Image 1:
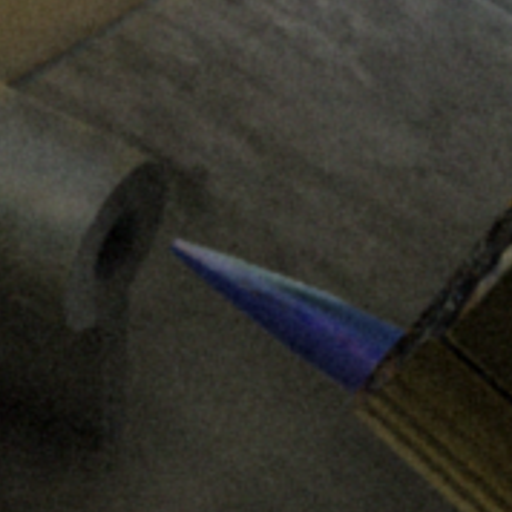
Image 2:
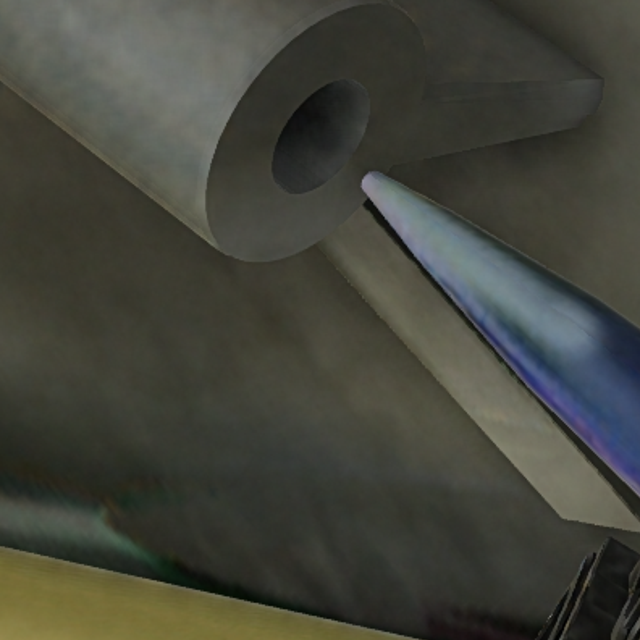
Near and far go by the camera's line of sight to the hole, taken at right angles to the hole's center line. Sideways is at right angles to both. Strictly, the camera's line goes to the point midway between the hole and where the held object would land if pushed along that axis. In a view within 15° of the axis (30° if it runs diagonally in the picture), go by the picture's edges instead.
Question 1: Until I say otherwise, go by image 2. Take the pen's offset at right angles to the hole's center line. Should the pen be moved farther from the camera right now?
Yes
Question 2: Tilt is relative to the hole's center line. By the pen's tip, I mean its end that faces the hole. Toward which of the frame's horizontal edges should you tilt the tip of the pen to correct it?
Toward the bottom edge
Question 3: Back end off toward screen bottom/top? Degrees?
Toward screen bottom, 3.5°
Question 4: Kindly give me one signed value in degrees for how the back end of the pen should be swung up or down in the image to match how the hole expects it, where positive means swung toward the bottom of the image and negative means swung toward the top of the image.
-3.5°
